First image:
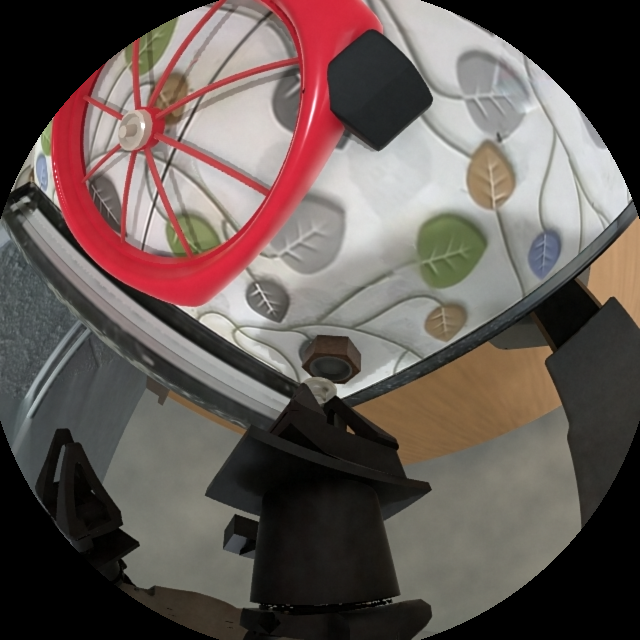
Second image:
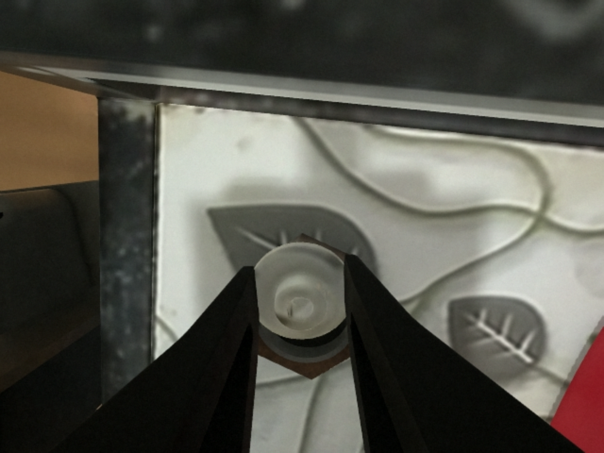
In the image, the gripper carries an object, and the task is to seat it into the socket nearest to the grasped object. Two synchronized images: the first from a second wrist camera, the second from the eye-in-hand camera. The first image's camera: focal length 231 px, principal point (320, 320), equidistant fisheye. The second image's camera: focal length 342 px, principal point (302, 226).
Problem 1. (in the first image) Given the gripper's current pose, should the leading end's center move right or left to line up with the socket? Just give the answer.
Right
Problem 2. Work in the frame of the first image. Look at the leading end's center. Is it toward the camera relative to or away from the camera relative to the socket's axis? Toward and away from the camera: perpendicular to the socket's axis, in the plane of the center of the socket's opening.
Away
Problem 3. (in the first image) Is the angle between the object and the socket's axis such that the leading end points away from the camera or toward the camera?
Away
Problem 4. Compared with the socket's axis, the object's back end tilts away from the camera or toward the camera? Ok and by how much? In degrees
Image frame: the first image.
Toward, 9°
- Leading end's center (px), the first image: (319, 388)
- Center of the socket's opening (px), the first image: (330, 369)
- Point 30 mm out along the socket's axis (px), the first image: (326, 402)
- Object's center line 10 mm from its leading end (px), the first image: (317, 397)
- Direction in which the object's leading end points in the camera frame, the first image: [0.14, -0.54, 0.83]
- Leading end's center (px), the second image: (300, 288)
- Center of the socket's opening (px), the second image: (304, 315)
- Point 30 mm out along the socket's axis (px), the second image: (292, 369)
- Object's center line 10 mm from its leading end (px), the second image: (300, 306)
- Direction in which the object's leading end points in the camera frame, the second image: [0.01, -0.32, 0.95]
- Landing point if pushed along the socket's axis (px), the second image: (304, 275)
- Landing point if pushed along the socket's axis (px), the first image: (320, 376)
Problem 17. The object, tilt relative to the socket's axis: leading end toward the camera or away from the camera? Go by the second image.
Toward
